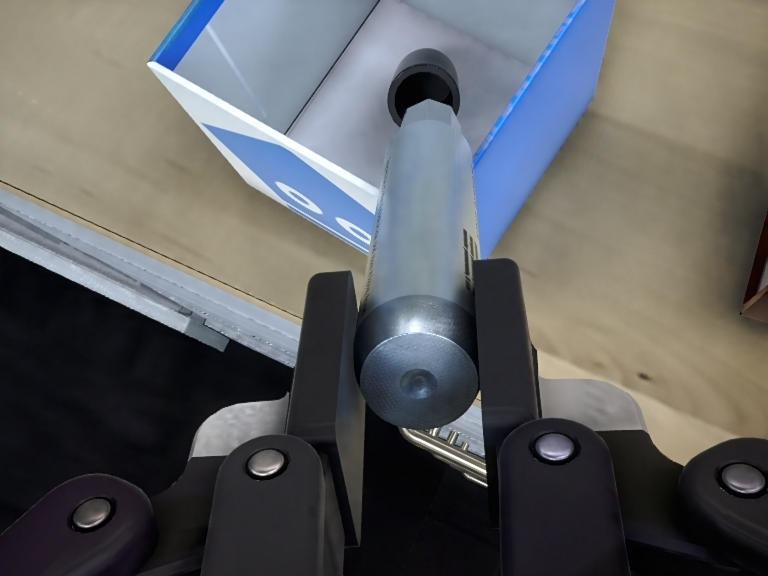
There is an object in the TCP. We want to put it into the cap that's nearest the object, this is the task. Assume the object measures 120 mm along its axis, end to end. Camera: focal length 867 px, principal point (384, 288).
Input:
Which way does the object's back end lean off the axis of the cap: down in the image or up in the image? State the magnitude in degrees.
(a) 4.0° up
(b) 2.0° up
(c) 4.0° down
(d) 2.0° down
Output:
c

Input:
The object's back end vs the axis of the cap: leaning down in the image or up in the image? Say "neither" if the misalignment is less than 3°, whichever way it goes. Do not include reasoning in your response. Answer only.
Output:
down

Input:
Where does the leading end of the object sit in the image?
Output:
(430, 128)

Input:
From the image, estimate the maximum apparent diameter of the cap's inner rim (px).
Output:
59

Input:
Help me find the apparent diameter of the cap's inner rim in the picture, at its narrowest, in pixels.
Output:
58

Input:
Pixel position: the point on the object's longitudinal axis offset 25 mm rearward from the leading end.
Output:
(428, 162)

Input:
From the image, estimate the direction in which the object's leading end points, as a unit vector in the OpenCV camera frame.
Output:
[0.06, -0.48, 0.87]

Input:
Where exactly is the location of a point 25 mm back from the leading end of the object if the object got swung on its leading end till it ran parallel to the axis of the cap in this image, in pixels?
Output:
(427, 155)

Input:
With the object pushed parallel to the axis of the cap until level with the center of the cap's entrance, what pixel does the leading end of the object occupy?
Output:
(432, 99)
